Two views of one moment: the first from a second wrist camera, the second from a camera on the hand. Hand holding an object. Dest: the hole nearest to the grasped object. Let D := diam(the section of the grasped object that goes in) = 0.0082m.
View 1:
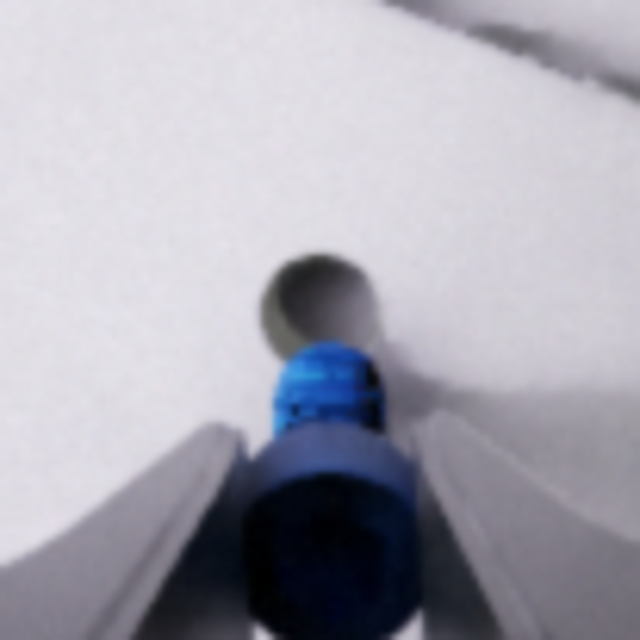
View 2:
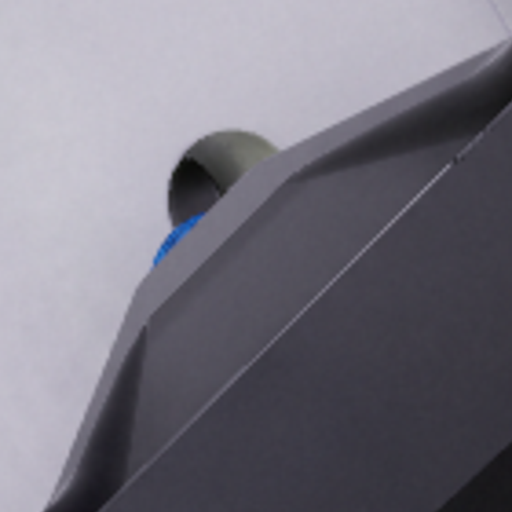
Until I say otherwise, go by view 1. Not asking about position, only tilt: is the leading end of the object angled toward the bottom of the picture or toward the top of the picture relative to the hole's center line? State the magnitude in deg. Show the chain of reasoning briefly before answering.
Leading end at [329, 391]
20 mm back along its center line: [329, 507]
If it were straight, that would be at [311, 447]
The difference has a component of 60.7 px toward the bottom of the picture
At about 15.14 px/mm, that's 60.7 / 15.14 = 4.0 mm
Its rear end leans asin(4.0 / 20) = 12° that way, so its leading end points toward the top of the picture
Answer: Up, 12 deg
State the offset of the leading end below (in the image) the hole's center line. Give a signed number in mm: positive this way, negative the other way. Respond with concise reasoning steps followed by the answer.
Leading end at [329, 391], hole at [321, 314]
Gap along the axis ≈ 1.9 mm
Pushed straight in, it lands at [331, 386]
Its miss has a component of 71.7 px toward the bottom of the picture
Scale that way ≈ 13.06 px/mm
Offset = 71.7 / 13.06 = 5.5 mm
Answer: 5.5
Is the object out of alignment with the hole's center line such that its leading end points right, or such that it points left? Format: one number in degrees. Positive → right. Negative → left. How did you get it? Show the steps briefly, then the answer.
Leading end at [329, 391]
20 mm back along its center line: [329, 507]
If it were straight, that would be at [311, 447]
The difference has a component of 17.5 px right
At about 15.39 px/mm, that's 17.5 / 15.39 = 1.1 mm
Its rear end leans asin(1.1 / 20) = 3° that way, so its leading end points left
Answer: -3
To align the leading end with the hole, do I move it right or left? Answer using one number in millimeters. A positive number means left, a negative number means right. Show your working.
Leading end at [329, 391], hole at [321, 314]
Gap along the axis ≈ 1.9 mm
Pushed straight in, it lands at [331, 386]
Its miss has a component of 10.5 px right
Scale that way ≈ 13.2 px/mm
Offset = 10.5 / 13.2 = 0.8 mm
Answer: 0.8
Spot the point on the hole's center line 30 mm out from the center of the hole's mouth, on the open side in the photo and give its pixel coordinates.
[289, 386]
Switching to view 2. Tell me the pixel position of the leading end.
[209, 274]
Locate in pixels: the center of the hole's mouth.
[236, 200]
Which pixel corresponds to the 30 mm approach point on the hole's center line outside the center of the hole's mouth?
[434, 162]
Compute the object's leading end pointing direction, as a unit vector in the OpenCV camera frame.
[-0.23, -0.05, 0.97]
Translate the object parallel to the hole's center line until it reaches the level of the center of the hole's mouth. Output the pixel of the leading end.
[199, 275]
